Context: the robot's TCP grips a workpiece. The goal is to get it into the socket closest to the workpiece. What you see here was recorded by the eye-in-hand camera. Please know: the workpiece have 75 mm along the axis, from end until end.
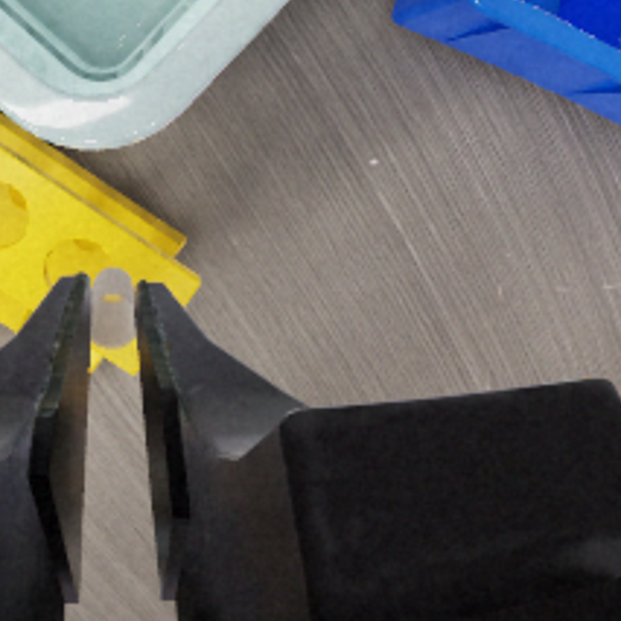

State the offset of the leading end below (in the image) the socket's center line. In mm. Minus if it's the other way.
+1.8
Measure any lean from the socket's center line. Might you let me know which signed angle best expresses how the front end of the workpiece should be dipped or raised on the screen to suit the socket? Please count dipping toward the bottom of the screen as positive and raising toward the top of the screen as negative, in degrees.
-8°
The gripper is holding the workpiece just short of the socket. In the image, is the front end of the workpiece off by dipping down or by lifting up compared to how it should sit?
down
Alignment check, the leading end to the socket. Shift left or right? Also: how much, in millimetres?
Left, 11.0 mm
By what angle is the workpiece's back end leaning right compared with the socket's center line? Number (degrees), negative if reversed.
+1
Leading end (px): (113, 284)
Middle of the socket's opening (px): (78, 271)
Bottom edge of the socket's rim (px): (79, 305)
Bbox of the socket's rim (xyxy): [44, 238, 112, 304]
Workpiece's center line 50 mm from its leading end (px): (112, 304)
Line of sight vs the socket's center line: 13 degrees
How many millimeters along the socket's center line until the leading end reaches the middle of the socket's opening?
Hard to tell when looking along the axis: roughly 5 to 29 mm. A side view would help.
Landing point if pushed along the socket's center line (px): (113, 277)
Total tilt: 8 degrees
